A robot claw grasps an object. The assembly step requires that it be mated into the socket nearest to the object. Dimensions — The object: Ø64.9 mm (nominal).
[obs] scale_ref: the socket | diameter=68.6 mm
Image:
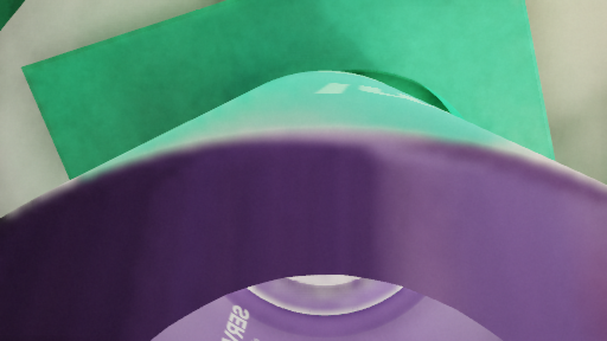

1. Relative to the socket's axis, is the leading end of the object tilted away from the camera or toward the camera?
Away
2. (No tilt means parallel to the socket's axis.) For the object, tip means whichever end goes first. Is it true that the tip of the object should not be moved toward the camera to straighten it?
No
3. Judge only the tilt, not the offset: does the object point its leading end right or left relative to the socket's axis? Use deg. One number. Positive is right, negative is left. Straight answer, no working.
0
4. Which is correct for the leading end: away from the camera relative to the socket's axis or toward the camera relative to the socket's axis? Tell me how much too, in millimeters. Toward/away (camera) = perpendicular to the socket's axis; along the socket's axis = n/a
Toward, 3.1 mm
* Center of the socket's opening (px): [355, 204]
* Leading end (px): [323, 200]
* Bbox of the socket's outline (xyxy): [222, 69, 490, 323]
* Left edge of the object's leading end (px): [221, 213]
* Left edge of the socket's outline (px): [224, 221]
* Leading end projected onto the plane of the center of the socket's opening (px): [323, 197]
